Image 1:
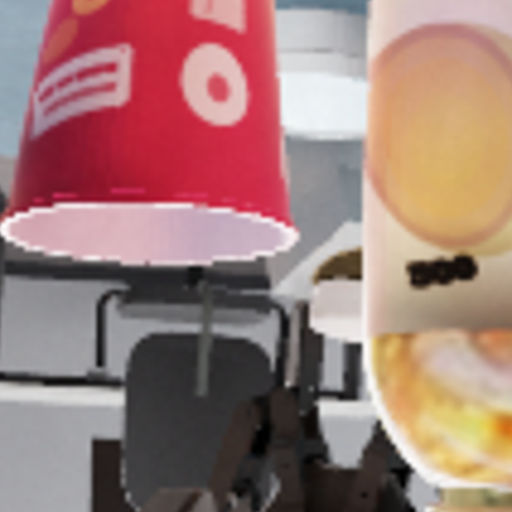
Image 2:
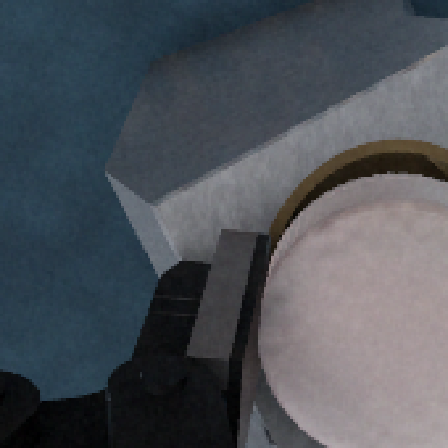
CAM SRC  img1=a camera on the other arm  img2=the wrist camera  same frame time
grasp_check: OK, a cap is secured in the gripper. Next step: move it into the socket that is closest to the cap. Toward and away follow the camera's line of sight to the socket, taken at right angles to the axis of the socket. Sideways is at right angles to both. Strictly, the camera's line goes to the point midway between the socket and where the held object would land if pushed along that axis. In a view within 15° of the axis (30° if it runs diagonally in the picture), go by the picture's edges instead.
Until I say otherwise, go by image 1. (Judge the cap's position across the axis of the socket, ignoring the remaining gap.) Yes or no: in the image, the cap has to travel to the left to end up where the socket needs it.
No
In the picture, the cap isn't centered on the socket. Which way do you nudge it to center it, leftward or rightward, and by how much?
Rightward, 3.0 mm
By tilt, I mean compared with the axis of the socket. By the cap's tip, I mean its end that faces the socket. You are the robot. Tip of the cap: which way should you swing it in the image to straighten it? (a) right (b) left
b
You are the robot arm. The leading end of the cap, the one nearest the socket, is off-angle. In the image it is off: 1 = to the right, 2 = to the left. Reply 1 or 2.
1
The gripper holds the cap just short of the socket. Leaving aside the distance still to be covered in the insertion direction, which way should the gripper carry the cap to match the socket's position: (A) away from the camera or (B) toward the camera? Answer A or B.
B
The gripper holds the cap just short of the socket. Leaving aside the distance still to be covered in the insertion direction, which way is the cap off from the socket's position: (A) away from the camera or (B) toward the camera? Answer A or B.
A
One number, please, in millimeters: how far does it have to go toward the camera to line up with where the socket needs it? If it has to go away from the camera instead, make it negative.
+1.9 mm
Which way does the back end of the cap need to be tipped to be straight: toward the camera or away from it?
The back end needs to be tipped toward the camera.
